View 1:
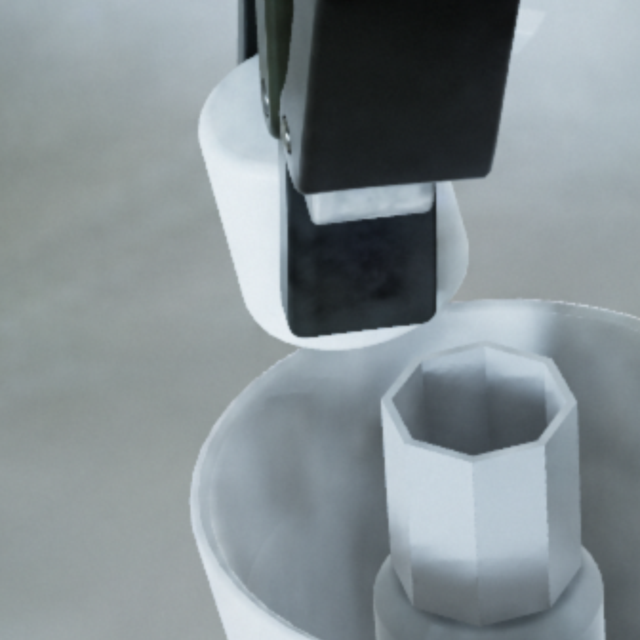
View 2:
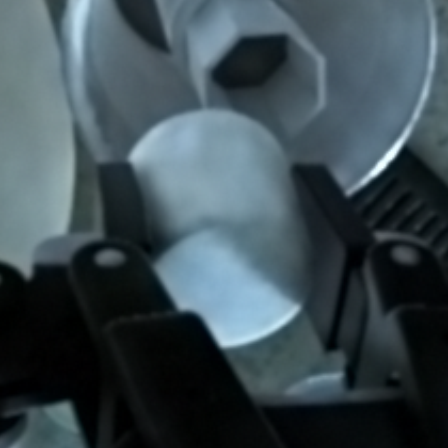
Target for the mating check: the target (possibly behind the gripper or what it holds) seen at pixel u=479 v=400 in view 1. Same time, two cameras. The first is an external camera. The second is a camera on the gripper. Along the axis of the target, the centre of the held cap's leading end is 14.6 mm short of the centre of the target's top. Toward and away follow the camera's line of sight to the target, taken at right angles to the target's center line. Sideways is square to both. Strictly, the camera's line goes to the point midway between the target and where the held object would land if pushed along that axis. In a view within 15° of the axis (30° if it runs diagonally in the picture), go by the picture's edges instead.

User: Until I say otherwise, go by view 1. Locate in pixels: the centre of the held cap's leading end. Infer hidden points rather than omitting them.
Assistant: (358, 279)
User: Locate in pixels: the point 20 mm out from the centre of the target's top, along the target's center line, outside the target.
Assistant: (474, 292)
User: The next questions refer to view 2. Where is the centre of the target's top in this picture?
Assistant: (265, 87)
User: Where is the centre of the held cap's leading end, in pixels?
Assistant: (204, 176)
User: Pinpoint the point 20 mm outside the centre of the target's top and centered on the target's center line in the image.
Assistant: (285, 121)
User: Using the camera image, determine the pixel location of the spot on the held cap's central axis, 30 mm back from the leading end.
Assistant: (224, 272)
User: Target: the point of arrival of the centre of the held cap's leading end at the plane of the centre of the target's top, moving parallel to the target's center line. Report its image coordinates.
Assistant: (195, 147)
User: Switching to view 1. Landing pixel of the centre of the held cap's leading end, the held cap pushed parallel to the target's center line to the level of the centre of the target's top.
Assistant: (363, 356)
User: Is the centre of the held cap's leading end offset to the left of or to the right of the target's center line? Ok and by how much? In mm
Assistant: left, 16.9 mm
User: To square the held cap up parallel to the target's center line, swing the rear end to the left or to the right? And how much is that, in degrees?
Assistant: right, 9 degrees
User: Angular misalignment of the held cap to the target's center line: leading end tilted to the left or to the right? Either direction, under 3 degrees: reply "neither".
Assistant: right
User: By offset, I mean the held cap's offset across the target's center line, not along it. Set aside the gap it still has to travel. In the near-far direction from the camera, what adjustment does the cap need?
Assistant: Move it nearer the camera.
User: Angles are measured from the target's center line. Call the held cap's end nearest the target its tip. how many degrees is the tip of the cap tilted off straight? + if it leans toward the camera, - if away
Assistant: -2°
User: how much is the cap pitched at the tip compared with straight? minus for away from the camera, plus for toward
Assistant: -2°
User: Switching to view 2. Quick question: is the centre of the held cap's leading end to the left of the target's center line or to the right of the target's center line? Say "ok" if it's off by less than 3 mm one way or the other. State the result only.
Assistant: left
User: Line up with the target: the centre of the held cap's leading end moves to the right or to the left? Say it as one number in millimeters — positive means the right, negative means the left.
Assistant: 19.5
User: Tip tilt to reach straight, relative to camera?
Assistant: 9° away from the camera.
